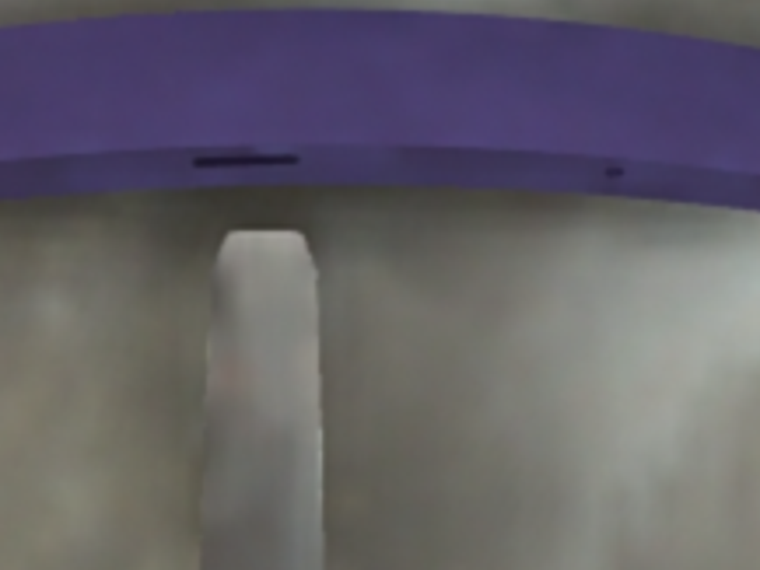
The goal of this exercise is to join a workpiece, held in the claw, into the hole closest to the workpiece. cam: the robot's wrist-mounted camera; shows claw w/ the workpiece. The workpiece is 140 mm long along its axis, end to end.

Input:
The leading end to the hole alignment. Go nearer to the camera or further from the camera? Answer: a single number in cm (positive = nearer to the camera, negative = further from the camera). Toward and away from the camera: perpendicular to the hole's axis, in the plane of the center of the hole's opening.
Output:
-0.33
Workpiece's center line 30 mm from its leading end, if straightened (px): x=266, y=510
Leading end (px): x=264, y=232
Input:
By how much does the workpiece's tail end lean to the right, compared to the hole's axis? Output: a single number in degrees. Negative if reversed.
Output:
-1
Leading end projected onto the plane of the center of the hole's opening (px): x=263, y=146
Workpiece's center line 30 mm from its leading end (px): x=262, y=513
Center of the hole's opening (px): x=245, y=160
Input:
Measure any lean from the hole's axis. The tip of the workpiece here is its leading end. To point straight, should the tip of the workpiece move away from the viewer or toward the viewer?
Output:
away
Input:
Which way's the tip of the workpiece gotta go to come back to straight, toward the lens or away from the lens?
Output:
Away
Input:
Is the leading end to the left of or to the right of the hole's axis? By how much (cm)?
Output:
Right, 0.21 cm
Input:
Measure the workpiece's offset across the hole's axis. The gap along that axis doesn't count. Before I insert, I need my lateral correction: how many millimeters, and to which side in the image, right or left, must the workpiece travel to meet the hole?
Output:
2.1 mm, left
